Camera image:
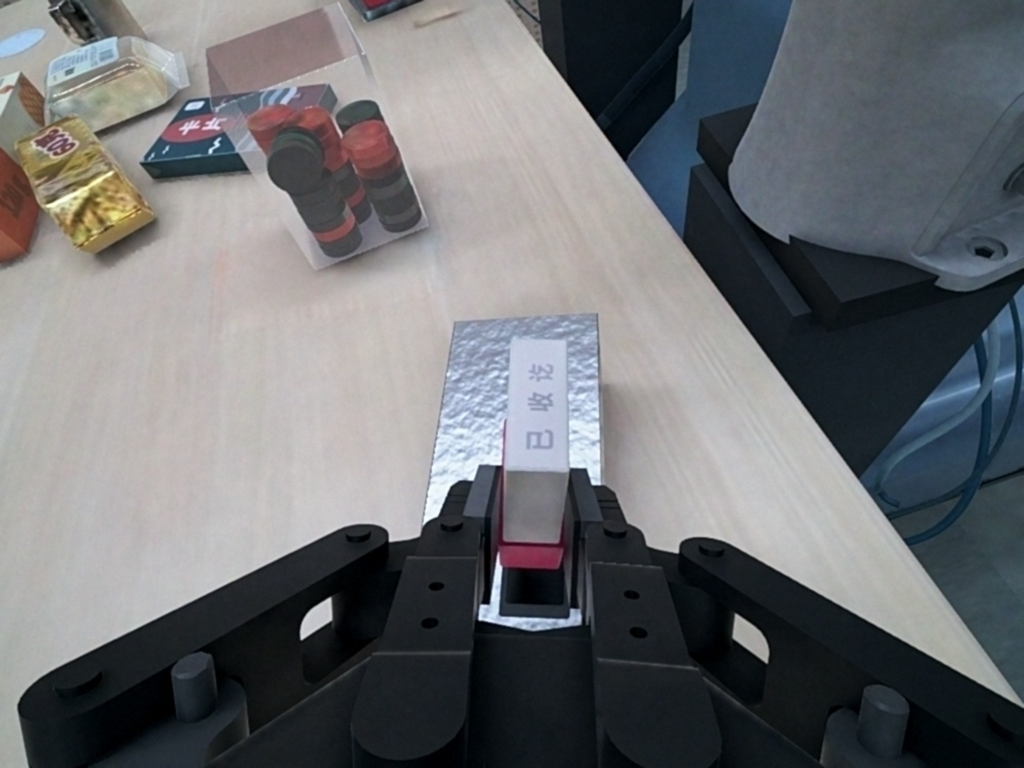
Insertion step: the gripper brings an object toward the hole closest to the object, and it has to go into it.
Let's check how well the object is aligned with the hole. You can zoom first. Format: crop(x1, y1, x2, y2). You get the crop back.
crop(380, 300, 740, 660)
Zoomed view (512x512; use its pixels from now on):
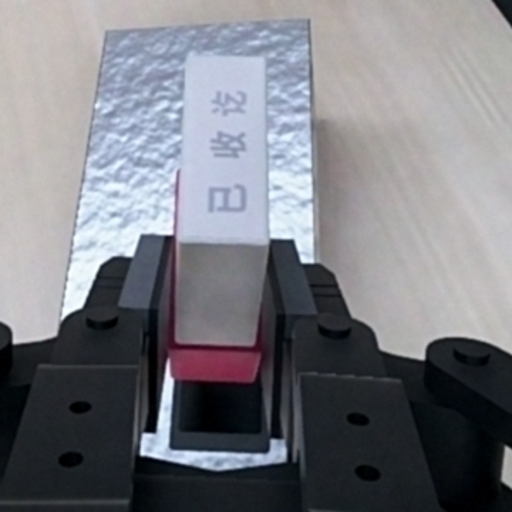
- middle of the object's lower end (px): (213, 292)
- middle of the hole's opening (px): (223, 345)
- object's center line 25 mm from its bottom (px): (217, 247)
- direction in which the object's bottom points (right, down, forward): [0.00, 0.54, 0.84]
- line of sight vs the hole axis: 19°
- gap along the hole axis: 21.7 mm
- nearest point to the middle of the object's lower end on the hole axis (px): (209, 314)
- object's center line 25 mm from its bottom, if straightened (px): (195, 245)
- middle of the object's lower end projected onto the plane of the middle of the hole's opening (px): (226, 325)

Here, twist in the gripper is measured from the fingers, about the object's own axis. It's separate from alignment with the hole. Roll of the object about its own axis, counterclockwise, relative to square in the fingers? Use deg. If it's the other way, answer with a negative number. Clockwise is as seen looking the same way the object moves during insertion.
0

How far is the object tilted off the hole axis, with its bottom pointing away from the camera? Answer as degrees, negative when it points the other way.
5

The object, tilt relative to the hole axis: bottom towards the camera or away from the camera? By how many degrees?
5° away

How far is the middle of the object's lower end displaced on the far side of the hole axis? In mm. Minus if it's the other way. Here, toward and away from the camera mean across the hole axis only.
4.4

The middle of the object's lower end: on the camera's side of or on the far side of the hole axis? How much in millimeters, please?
4.4 mm to the far side

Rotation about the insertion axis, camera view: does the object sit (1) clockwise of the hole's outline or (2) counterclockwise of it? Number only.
2

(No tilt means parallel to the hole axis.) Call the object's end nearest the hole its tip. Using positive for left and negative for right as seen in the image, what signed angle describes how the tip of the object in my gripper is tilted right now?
8°

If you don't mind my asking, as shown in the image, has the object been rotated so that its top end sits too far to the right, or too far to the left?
Its top end sits 8° too far to the right.
